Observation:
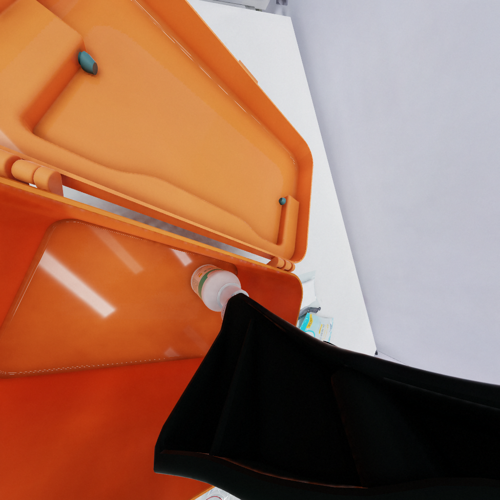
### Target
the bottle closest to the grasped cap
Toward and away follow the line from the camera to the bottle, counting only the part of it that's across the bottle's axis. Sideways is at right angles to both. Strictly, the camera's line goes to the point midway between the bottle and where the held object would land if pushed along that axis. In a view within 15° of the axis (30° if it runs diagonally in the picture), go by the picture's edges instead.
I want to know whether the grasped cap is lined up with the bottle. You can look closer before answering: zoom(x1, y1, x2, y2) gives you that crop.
zoom(190, 250, 290, 350)
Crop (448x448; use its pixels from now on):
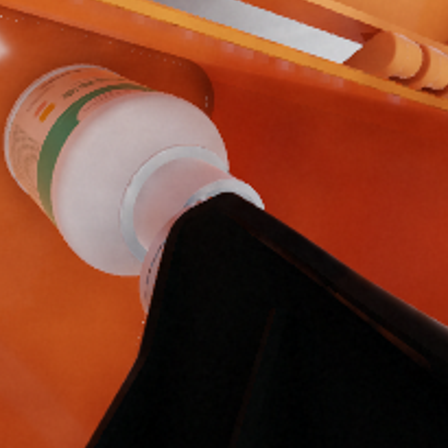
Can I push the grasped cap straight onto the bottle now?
Not yet. Tilt the grasped cap's rear end 5 degrees toward the top of the picture, pivoting on its leading end. Move the grasped cap 5.9 mm toward the top of the picture and 2.1 mm further from the camera. Then guide it straight on.
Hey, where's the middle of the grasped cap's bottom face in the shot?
[208, 266]
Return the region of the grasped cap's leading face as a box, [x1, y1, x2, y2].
[138, 195, 270, 337]
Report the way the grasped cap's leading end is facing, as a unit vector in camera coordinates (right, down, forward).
[-0.51, -0.12, 0.85]
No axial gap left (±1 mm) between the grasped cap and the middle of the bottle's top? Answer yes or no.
No
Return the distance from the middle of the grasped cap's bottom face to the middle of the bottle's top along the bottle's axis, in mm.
5.3 mm
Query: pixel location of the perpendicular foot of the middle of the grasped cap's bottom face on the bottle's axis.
[233, 244]
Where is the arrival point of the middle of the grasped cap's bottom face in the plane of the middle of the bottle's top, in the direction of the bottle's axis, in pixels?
[196, 255]
